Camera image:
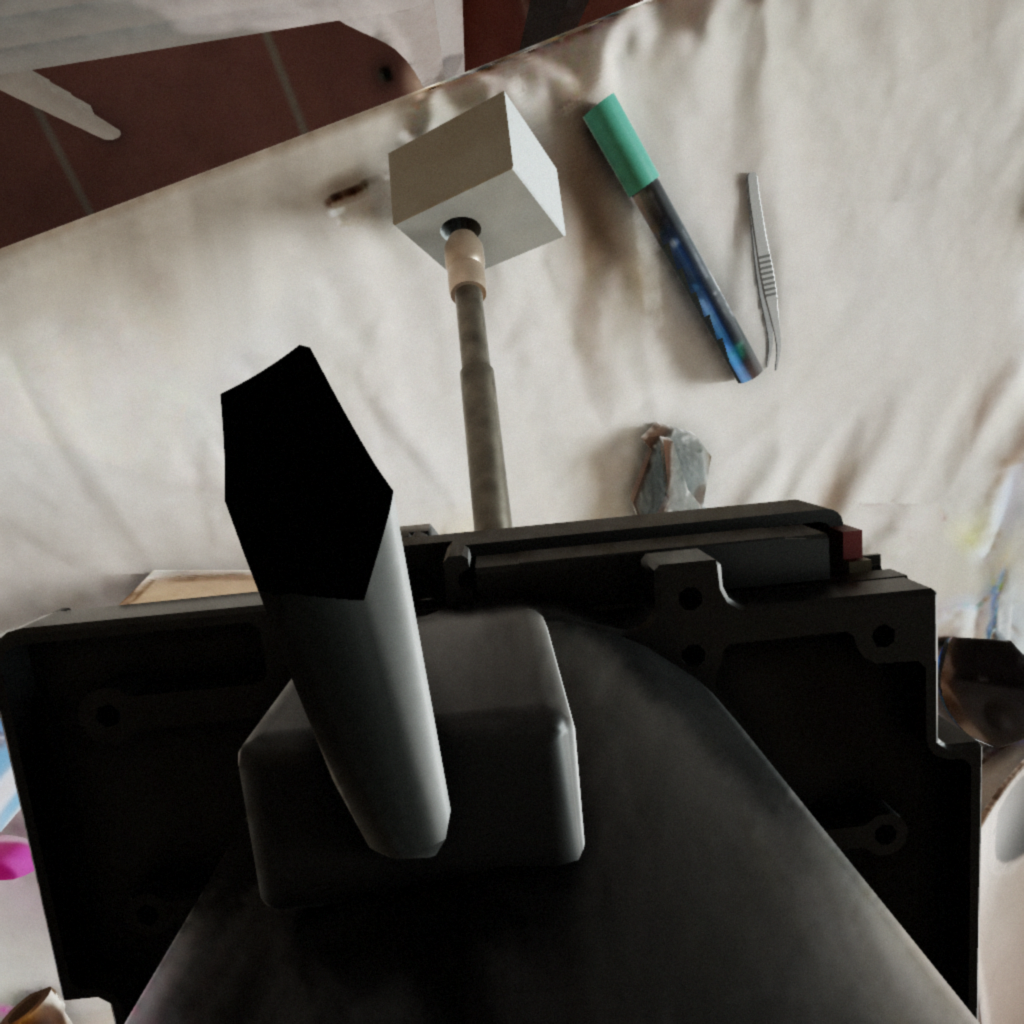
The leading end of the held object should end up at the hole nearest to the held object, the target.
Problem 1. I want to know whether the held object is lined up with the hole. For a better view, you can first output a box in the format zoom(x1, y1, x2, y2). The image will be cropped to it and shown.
zoom(370, 150, 580, 360)
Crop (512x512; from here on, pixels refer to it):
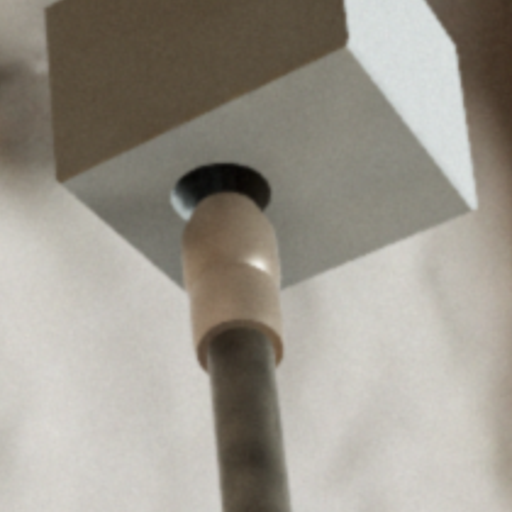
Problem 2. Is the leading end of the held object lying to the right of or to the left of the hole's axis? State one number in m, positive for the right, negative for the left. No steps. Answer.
+0.0003
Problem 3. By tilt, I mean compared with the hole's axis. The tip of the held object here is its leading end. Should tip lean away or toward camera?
toward
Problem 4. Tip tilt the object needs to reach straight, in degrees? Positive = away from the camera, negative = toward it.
-13°
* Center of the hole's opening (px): (221, 196)
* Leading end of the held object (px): (225, 216)
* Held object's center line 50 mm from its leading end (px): (255, 495)
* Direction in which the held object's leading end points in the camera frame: [-0.11, -0.89, 0.45]
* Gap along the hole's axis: 0.0029 m
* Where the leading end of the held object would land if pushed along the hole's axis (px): (223, 197)
